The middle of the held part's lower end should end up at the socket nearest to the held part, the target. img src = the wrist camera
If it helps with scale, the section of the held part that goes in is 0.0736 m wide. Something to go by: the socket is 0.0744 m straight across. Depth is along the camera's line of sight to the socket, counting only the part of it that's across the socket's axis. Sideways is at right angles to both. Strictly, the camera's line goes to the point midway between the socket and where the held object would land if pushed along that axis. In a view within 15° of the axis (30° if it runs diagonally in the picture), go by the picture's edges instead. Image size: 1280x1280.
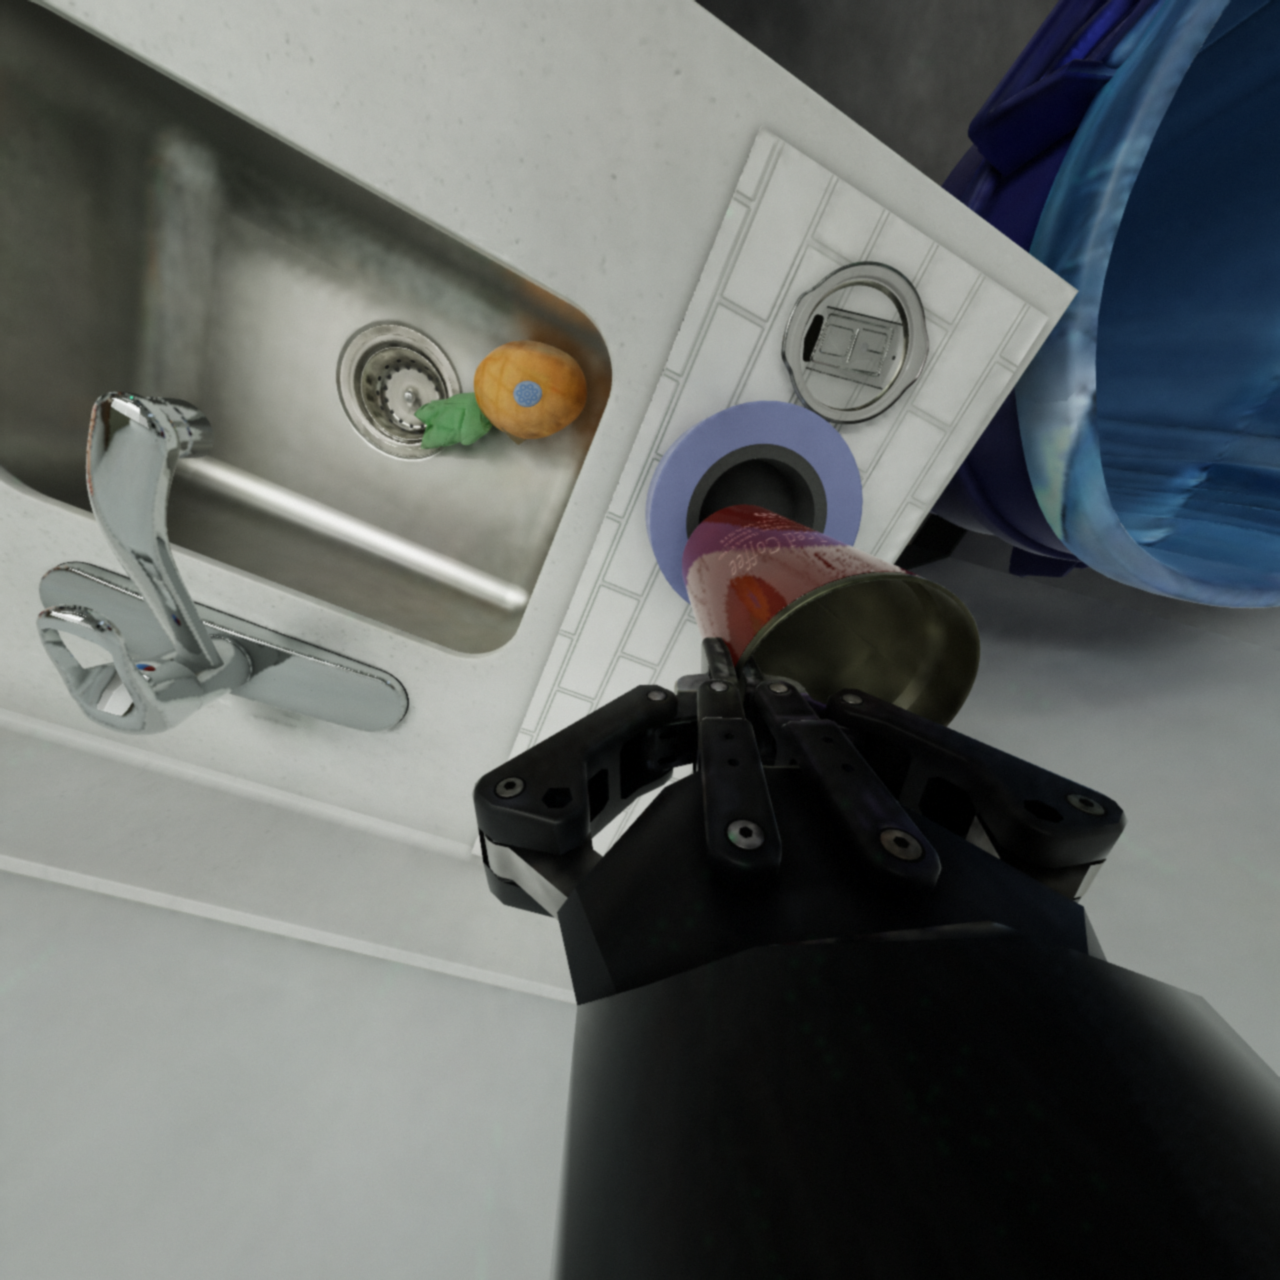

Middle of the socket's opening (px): x=756, y=521
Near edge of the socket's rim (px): x=708, y=490
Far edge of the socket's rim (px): x=802, y=549
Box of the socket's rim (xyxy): [698, 458, 814, 578]
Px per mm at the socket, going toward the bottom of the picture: 1.7
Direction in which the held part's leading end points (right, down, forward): [-0.10, -0.48, 0.87]
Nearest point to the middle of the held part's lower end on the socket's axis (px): x=764, y=524
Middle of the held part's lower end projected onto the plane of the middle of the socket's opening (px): x=730, y=555

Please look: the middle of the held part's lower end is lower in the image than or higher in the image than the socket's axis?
Lower

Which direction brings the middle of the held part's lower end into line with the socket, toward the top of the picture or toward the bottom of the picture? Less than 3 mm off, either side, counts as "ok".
Up

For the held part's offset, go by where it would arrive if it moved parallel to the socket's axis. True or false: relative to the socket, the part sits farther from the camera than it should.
False

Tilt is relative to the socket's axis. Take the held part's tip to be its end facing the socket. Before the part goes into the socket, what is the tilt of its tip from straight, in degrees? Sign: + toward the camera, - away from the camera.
+6°

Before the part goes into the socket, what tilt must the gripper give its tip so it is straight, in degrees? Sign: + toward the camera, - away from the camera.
-6°

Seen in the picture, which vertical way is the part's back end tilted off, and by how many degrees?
Down, 5°
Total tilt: 8°
